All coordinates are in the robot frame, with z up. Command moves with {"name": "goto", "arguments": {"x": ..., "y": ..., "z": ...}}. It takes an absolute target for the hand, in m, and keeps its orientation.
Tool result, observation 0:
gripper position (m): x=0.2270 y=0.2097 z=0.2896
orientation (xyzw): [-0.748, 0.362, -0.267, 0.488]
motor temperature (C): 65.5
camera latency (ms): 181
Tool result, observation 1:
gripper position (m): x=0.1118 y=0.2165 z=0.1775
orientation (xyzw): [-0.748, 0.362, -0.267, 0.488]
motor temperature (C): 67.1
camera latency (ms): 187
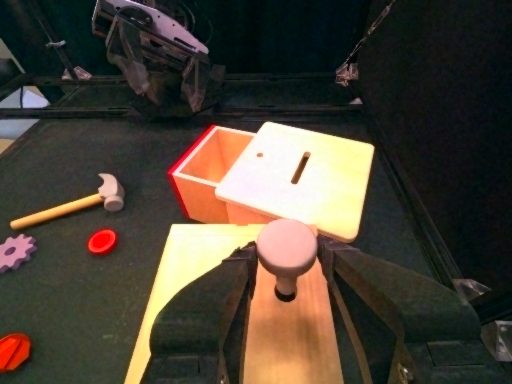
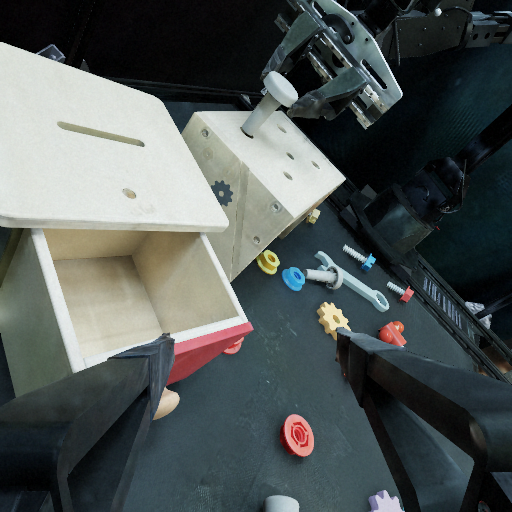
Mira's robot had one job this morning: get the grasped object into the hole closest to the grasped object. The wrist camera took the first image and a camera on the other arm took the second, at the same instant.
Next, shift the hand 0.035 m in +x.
{"name": "goto", "arguments": {"x": 0.1468, "y": 0.2165, "z": 0.1775}}
